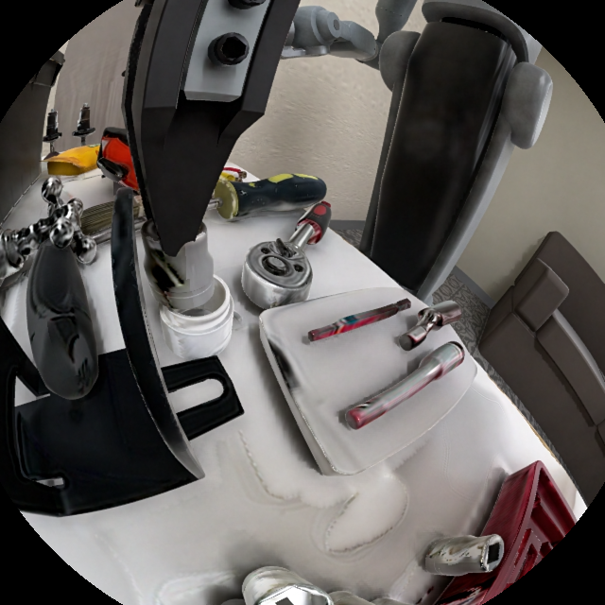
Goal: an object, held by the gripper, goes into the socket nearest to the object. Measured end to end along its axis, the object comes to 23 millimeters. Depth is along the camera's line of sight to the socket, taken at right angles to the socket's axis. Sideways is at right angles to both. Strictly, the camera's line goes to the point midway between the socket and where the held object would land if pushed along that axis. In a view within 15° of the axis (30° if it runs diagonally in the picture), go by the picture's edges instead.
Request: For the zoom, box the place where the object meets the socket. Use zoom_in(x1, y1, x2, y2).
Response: zoom_in(110, 210, 260, 360)
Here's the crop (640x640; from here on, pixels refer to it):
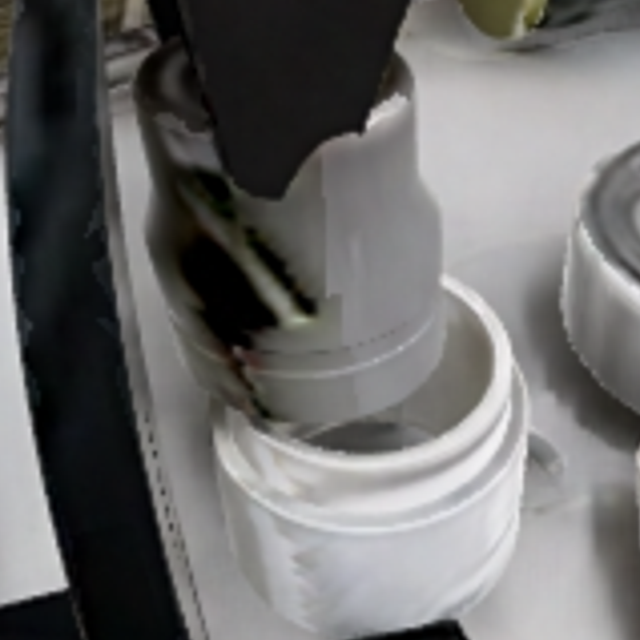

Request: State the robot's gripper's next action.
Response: Tilt the object's tail end 4° right, pivoting on its lower end. Shift the object 4.4 mm right and 1.6 mm away from the camera. Then guide it straight in.
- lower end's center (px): (309, 337)
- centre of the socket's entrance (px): (365, 350)
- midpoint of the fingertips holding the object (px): (255, 138)
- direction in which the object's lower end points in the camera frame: [-0.25, 0.70, 0.67]
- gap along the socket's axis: 2.7 mm
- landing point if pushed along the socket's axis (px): (310, 364)
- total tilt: 4°
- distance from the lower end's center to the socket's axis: 4.7 mm
